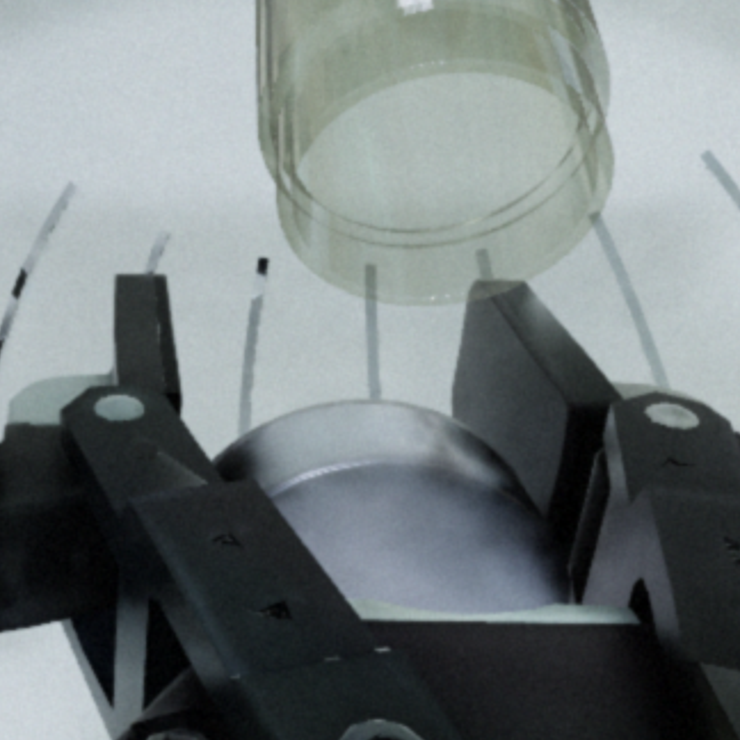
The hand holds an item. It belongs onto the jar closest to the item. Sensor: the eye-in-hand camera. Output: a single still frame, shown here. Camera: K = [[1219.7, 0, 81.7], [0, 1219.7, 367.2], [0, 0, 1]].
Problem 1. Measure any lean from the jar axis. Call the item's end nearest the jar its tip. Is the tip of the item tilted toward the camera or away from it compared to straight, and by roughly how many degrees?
Away from the camera, 24°

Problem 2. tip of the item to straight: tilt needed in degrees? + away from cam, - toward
-24°

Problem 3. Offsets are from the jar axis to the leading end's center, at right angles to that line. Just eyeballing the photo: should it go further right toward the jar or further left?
It should go further right.

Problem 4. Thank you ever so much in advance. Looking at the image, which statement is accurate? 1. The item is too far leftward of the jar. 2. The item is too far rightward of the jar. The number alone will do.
1

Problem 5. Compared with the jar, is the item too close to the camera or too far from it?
Too far

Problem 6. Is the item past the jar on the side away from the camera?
Yes

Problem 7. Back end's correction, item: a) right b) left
b

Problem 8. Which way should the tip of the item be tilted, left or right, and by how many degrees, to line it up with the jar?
Right, 11 degrees

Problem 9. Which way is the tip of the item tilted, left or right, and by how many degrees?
Left, 11 degrees
